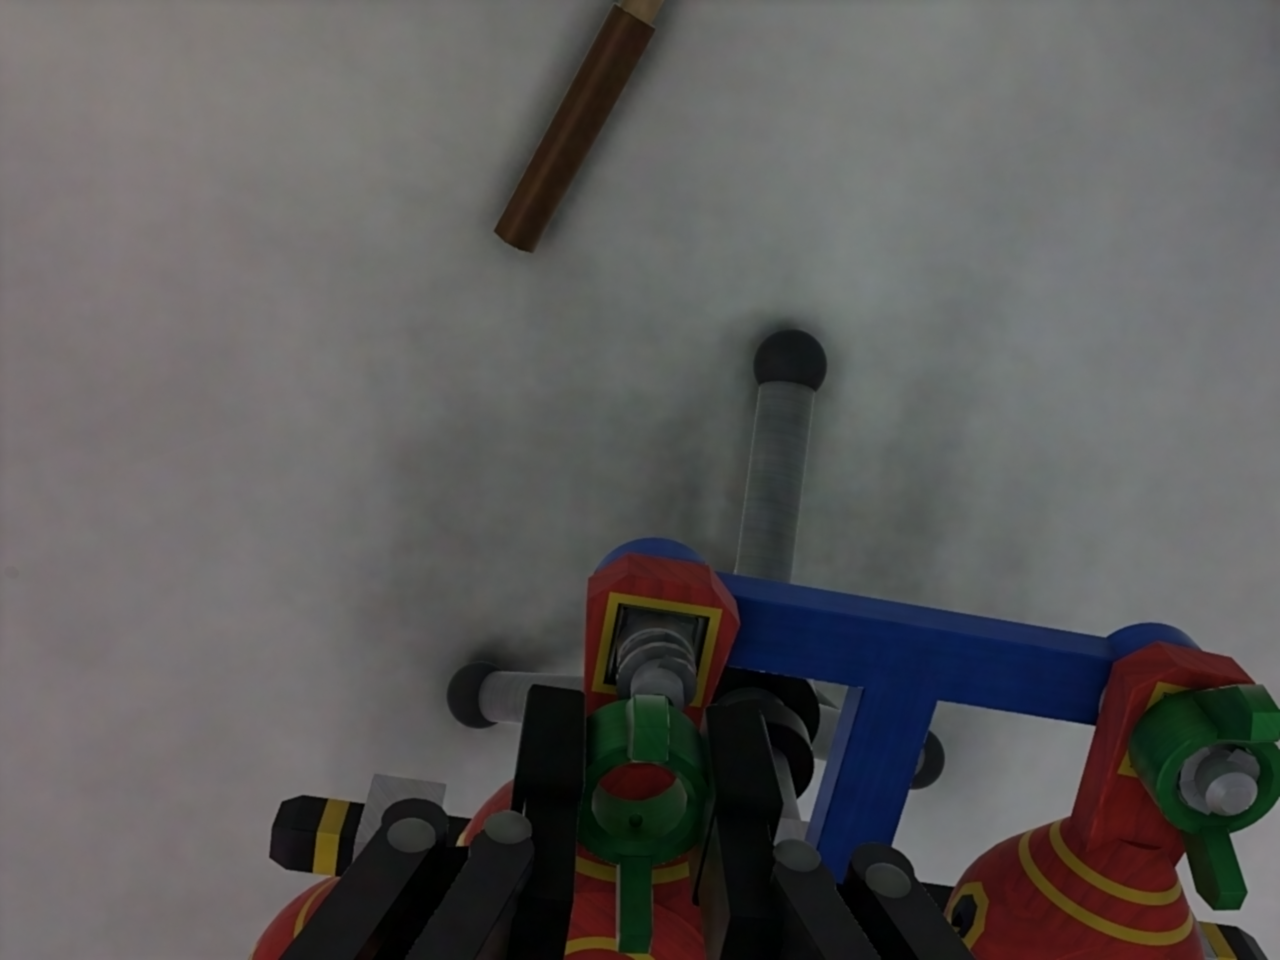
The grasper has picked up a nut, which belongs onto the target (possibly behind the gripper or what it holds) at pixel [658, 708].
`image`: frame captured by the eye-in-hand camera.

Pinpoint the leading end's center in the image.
(636, 756)

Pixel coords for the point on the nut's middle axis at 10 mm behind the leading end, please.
(639, 803)

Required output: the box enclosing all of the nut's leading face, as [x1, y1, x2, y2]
[566, 696, 705, 814]

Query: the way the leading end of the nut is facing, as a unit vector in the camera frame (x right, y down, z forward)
[-0.04, -0.36, 0.93]

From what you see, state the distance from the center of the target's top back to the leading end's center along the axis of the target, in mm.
3.4

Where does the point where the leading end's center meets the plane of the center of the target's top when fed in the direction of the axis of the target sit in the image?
(635, 741)

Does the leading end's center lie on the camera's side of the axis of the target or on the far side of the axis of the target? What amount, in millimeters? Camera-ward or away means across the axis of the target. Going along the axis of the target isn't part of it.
4.9 mm to the far side

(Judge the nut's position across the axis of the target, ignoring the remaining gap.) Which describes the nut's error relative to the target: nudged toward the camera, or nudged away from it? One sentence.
It's nudged away from the camera.

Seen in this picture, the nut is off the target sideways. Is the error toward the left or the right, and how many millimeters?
Toward the left, 3.2 mm

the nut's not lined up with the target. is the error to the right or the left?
to the left

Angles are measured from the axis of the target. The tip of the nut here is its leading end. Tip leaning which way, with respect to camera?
Away from the camera.
